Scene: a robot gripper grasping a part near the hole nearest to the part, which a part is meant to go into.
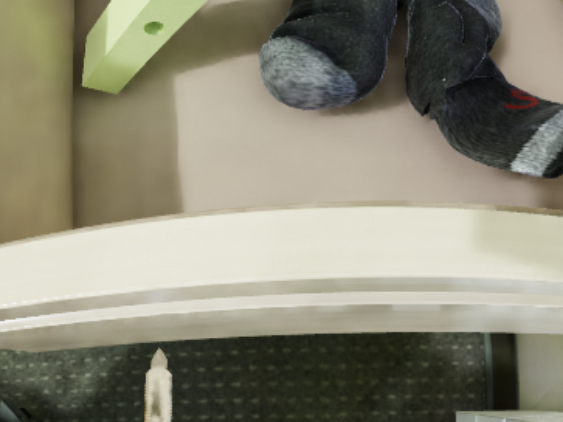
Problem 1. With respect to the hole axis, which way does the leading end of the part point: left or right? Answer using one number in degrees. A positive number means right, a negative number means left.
0
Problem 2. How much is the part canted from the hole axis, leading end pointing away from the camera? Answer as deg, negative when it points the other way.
29
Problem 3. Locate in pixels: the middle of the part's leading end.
[159, 349]
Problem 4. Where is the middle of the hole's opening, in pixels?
[154, 28]
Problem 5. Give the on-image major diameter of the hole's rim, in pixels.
23 px
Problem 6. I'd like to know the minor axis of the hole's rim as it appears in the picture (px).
13 px
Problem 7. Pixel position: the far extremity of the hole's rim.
[154, 35]
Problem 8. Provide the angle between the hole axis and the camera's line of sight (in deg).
49°
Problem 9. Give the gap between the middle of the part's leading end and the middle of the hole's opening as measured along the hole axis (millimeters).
149.9 mm
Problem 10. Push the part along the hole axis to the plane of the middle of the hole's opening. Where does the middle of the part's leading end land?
[166, 28]
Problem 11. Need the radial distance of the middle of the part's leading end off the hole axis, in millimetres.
5.1 mm
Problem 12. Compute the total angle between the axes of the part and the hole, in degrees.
29°
